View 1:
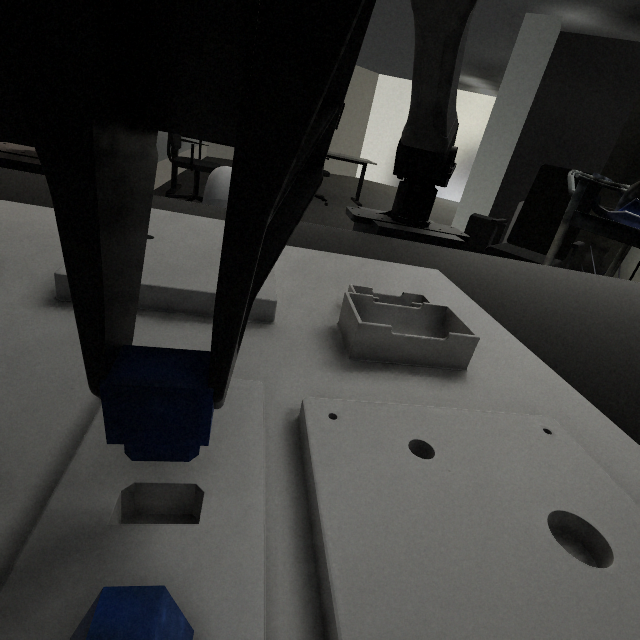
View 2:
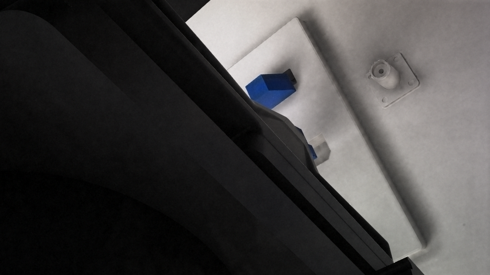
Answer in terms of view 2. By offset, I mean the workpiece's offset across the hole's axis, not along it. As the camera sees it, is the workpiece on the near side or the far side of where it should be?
the near side
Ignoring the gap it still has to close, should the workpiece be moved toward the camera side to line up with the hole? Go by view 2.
No
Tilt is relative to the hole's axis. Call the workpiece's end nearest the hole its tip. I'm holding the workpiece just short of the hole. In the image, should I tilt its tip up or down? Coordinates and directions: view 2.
Up
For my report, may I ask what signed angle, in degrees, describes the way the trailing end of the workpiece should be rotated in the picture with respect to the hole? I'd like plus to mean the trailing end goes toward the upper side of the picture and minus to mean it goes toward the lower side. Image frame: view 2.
-5°
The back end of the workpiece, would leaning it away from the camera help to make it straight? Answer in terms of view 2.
No
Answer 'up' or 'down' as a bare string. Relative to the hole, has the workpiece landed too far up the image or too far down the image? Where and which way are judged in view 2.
down
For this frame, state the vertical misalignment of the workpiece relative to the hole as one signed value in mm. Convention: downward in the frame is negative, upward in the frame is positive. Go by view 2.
-2.7 mm
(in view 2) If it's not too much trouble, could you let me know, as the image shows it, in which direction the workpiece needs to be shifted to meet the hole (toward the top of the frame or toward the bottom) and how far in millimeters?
Toward the top of the frame, 2.7 mm
